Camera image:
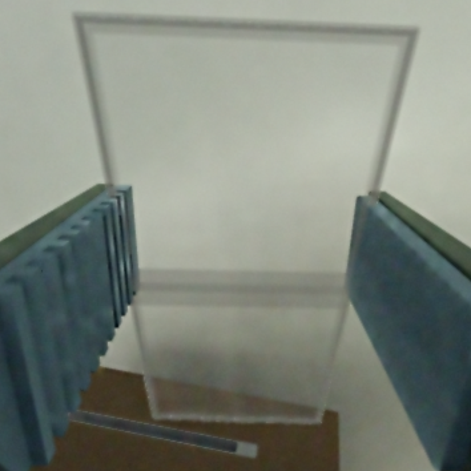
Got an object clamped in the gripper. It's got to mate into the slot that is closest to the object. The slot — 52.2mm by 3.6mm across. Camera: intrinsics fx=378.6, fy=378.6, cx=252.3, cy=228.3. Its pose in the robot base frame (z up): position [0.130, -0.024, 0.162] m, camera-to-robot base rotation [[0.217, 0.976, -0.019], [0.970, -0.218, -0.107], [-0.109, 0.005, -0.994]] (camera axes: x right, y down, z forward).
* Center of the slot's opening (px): x=151, y=430
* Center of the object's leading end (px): x=237, y=420
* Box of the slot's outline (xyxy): [71, 412, 236, 450]
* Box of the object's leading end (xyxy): [155, 415, 319, 425]
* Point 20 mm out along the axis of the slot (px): x=144, y=387
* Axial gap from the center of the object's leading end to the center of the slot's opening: 1.9 mm
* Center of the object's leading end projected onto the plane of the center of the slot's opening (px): x=236, y=423
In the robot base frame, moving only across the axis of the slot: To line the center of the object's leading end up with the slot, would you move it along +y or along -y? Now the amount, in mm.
-y, 24.4 mm
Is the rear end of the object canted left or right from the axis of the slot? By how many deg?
Left, 1°
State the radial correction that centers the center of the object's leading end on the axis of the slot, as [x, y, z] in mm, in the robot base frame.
[-5.1, -24.4, 5.8]
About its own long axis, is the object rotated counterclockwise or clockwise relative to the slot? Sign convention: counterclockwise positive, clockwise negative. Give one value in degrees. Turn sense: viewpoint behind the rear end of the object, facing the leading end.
10
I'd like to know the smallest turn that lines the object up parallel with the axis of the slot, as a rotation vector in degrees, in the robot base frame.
[-1, -2, 0]
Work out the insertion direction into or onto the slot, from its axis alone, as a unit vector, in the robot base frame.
[0.81, -0.29, -0.51]
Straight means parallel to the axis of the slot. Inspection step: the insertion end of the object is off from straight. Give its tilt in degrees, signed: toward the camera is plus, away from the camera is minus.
-2°
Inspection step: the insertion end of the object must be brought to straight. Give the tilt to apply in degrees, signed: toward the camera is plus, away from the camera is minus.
2°
